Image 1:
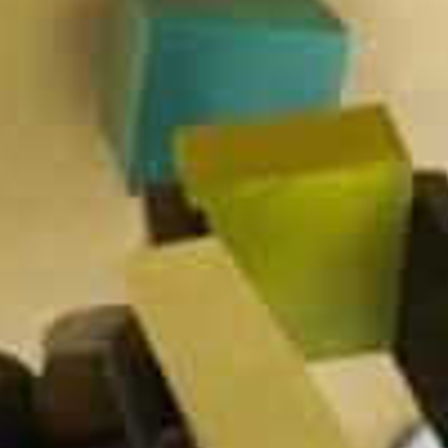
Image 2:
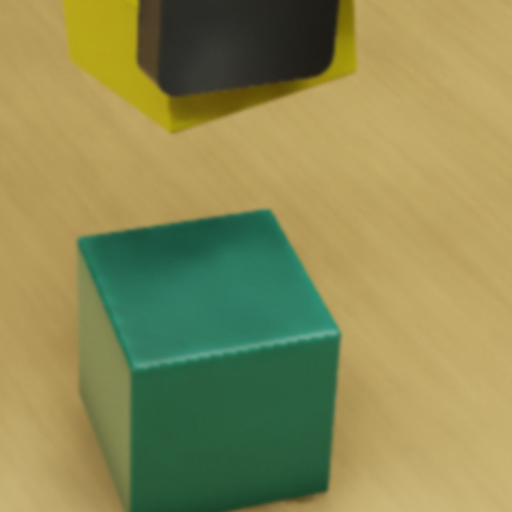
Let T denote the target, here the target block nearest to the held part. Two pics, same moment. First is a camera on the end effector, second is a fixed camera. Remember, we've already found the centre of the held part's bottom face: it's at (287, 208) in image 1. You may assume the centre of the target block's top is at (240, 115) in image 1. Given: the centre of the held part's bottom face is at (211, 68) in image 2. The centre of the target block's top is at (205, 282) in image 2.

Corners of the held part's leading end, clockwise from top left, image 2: (68, 62), (247, 7), (359, 74), (171, 137)
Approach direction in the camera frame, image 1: [-0.15, -0.37, 0.91]
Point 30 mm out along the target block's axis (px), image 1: (300, 210)
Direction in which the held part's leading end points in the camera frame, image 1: [-0.04, -0.43, 0.90]
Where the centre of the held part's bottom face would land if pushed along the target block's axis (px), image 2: (205, 272)
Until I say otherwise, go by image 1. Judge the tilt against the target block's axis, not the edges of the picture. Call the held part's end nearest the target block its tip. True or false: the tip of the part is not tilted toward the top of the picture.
False
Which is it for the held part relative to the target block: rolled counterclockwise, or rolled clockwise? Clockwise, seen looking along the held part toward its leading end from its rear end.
Counterclockwise
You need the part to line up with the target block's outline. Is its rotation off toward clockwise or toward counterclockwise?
It's off toward counterclockwise.
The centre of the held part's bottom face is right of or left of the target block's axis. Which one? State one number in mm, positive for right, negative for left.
-2.1
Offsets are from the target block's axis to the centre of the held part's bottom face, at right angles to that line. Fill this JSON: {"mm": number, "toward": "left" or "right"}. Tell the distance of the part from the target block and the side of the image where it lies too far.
{"mm": 2.1, "toward": "left"}
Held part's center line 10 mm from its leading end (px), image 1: (300, 251)
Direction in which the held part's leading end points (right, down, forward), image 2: [0.04, 0.88, 0.48]
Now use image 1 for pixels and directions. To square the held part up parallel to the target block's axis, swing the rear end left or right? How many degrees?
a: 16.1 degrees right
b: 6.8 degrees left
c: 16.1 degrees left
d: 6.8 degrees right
d
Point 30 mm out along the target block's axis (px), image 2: (211, 83)
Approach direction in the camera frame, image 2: [-0.06, 0.83, 0.55]
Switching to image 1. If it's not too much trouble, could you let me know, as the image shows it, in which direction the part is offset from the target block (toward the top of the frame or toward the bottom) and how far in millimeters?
Toward the top of the frame, 0.9 mm
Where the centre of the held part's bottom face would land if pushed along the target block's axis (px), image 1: (226, 110)
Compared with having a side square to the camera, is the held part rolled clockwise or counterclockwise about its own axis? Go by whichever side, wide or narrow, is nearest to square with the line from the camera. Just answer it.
Clockwise
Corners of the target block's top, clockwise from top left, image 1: (152, 17), (354, 29), (321, 206), (127, 200)
